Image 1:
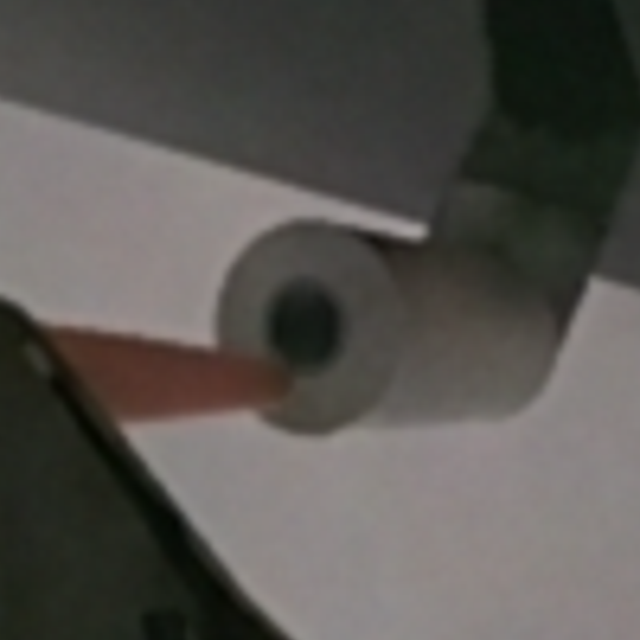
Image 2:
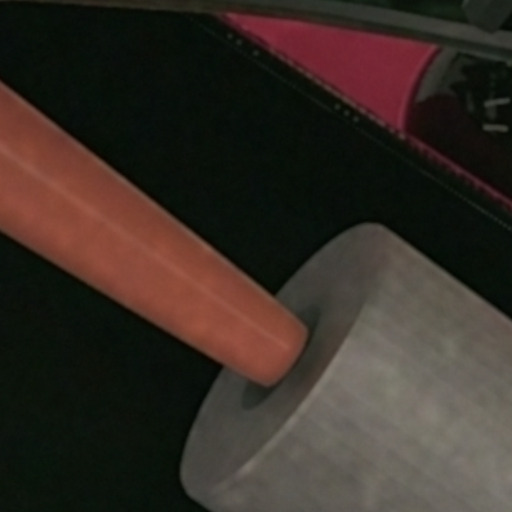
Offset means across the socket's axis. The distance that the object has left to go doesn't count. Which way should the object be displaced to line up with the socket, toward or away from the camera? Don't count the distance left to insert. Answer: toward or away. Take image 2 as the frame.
away

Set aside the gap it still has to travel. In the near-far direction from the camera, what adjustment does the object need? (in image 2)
Move it farther from the camera.

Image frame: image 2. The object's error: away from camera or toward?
Toward the camera.
